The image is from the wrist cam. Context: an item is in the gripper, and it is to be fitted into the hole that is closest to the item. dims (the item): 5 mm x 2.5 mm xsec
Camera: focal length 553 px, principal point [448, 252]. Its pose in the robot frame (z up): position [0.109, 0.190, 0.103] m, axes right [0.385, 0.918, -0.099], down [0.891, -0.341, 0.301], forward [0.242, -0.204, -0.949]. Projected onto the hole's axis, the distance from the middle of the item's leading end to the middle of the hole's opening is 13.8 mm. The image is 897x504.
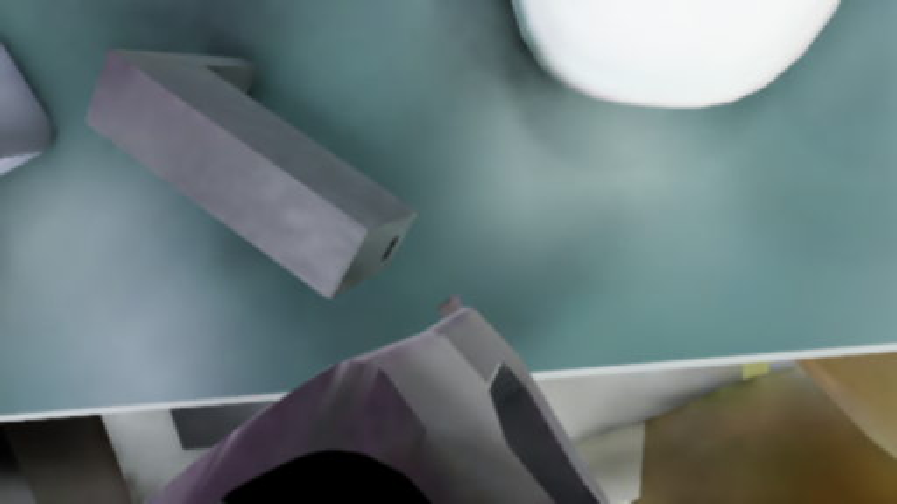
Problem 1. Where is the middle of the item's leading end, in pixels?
[447, 300]
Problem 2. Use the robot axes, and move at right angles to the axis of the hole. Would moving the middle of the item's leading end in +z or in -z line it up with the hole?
+z
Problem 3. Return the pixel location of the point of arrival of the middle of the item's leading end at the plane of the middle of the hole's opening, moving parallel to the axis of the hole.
[387, 258]
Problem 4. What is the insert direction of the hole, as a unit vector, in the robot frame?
[-0.78, -0.59, -0.22]
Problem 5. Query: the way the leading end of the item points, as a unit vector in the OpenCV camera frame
[-0.53, -0.80, 0.27]
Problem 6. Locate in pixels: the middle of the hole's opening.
[390, 248]
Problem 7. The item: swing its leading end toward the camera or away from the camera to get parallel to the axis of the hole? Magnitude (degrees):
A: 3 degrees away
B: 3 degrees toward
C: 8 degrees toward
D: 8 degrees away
C
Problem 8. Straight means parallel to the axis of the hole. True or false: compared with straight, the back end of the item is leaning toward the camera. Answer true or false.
true
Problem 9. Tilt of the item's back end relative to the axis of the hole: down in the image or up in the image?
down
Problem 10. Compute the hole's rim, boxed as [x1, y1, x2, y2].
[381, 235, 399, 261]
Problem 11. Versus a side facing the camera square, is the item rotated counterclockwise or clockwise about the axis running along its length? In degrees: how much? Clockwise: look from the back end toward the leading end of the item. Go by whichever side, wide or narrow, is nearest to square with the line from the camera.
Hard to tell from this view: somewhere between 4 degrees counterclockwise and 34 degrees counterclockwise. A closer look or another angle would help.
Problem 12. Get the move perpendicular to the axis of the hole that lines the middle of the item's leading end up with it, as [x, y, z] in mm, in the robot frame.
[-2.0, 2.0, 1.8]
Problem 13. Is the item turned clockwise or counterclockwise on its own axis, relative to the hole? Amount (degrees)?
Hard to tell from this view: somewhere between 16 degrees clockwise and 14 degrees counterclockwise. I'd look again from closer, or from another side.
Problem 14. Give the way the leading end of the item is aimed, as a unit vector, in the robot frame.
[-0.85, -0.27, -0.45]
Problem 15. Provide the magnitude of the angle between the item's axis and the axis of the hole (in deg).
23 degrees
